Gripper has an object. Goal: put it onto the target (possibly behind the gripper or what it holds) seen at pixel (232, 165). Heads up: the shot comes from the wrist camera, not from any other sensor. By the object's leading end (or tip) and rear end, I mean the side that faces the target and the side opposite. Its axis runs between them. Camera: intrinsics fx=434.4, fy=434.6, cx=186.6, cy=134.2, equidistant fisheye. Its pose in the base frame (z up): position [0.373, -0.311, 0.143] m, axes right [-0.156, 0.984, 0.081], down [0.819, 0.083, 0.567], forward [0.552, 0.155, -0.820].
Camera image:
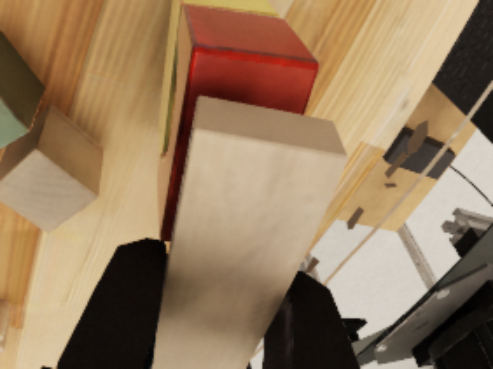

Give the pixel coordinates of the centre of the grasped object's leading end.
(223, 256)
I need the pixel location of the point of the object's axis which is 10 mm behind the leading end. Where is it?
(222, 285)
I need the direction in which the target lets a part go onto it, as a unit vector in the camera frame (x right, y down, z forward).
[-0.08, -0.57, 0.82]
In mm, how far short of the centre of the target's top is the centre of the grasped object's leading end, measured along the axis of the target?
11.5 mm
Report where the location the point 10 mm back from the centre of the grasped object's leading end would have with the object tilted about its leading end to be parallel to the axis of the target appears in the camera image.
(229, 287)
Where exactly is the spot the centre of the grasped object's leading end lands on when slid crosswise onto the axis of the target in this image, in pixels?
(240, 196)
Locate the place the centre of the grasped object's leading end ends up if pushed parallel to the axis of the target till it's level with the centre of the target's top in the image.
(218, 225)
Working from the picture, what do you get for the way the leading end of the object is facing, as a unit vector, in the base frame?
[0.04, 0.18, -0.98]
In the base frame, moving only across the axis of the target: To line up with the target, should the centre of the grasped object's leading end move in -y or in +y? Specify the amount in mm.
-y, 0.9 mm
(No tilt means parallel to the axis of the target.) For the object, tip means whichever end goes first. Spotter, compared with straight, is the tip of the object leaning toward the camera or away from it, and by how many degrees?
Away from the camera, 6°
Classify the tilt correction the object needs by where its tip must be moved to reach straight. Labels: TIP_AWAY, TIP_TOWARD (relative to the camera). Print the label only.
TIP_TOWARD
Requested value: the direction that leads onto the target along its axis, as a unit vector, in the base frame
[0.00, 0.00, -1.00]
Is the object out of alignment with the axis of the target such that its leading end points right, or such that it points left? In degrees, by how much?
Right, 9°
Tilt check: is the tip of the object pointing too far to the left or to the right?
right
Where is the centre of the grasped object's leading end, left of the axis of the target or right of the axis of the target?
Left
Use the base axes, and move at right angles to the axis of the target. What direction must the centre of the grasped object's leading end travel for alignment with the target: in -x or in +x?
-x
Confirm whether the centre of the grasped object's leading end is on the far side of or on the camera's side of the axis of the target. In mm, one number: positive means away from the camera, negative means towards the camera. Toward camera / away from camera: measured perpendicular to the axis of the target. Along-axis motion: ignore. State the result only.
20.5
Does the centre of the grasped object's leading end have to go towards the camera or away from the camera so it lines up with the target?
Towards
